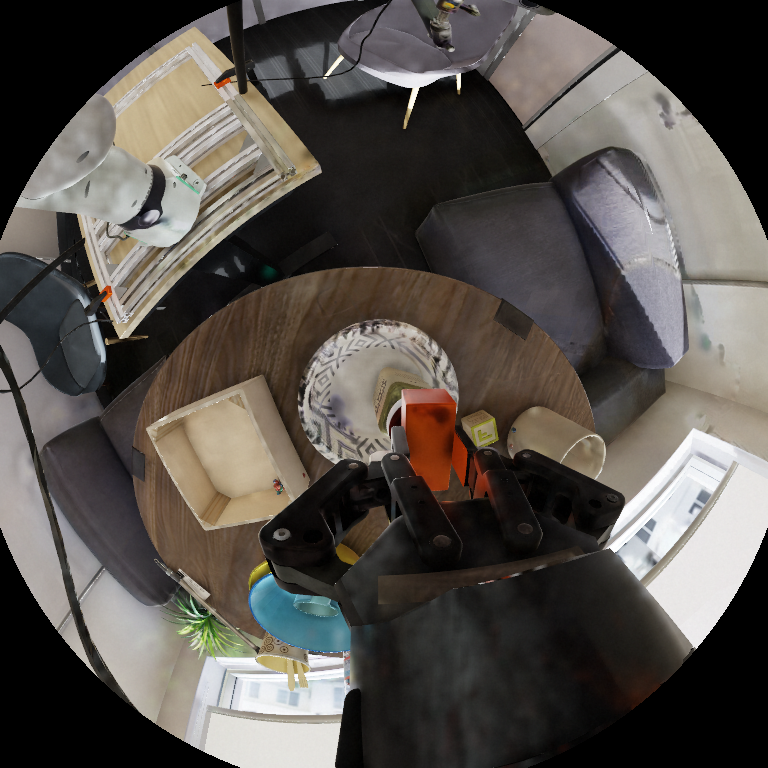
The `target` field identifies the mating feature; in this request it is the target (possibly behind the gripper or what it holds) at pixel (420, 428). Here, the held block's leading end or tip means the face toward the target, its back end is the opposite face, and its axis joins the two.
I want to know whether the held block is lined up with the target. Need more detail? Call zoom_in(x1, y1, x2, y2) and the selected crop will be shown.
zoom_in(350, 370, 500, 520)
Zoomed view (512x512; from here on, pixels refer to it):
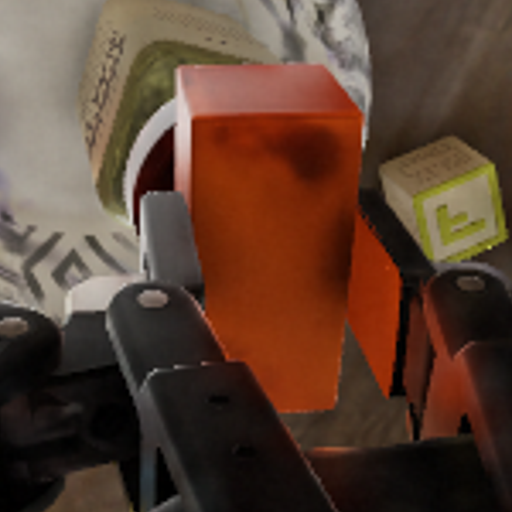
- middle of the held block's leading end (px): [246, 206]
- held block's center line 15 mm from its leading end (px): [258, 241]
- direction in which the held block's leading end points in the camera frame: [-0.02, -0.27, 0.96]
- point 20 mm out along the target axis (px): [264, 241]
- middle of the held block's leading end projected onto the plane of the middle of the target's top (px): [243, 201]
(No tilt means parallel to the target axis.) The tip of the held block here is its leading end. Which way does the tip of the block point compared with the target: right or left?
Right
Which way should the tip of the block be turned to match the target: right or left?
Left
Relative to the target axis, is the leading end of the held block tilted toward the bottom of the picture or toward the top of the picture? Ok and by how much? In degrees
3 degrees up
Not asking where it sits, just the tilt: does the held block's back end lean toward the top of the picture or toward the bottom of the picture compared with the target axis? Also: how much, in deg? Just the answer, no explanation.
3 degrees down
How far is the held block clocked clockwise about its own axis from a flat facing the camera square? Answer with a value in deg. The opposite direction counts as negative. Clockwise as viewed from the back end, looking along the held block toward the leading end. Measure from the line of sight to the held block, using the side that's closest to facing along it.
19
